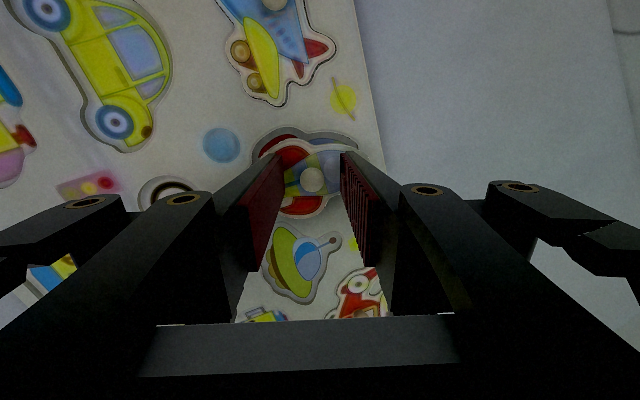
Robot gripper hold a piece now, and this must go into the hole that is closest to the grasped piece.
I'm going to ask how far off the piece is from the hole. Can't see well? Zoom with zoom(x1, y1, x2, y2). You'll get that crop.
zoom(200, 70, 420, 290)
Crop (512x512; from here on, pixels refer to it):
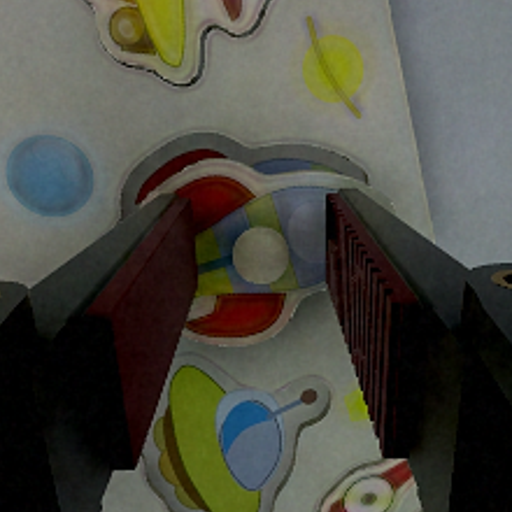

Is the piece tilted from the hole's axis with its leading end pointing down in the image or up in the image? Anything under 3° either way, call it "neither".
neither

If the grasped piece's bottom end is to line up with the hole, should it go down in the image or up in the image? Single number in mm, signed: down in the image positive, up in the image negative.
-5

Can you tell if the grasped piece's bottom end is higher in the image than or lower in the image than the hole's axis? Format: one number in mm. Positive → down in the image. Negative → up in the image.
5

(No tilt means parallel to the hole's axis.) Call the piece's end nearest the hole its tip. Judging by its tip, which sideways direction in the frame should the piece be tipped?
Left

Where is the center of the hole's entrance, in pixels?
(234, 224)

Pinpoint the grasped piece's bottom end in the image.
(249, 249)

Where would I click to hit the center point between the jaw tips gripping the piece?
(260, 241)

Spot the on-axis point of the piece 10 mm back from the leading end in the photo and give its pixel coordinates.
(248, 259)

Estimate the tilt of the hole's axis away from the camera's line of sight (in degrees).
12

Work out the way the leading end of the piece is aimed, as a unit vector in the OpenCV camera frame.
[-0.03, -0.34, 0.94]

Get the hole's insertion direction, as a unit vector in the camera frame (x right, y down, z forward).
[-0.19, -0.32, 0.93]

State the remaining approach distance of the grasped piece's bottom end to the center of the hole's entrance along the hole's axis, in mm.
Unclear when looking along the axis: roughly 4 to 19 mm. A side view would help.

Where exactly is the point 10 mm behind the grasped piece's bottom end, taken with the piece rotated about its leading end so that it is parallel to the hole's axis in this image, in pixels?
(255, 258)

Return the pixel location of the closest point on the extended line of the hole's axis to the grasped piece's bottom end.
(237, 229)

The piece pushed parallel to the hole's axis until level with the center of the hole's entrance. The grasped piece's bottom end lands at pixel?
(246, 243)
